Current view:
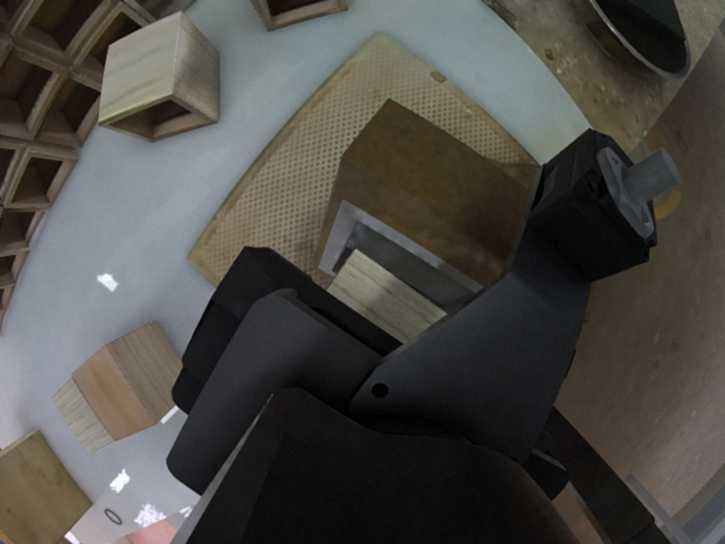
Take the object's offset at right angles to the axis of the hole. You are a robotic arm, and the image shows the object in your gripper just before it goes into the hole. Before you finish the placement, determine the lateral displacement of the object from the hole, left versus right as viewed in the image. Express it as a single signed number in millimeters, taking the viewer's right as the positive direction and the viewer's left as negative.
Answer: +4 mm
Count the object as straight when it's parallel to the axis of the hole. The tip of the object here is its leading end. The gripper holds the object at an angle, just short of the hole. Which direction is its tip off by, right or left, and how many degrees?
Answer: Right, 5 degrees
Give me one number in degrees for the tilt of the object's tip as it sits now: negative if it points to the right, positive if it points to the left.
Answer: -5°
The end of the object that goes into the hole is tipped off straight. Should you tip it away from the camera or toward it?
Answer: away
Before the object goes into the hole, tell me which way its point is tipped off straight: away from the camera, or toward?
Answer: Toward
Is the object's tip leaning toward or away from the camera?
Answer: It's leaning toward the camera.
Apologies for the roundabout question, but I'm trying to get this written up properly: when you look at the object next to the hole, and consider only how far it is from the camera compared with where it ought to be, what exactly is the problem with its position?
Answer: It's too far from the camera
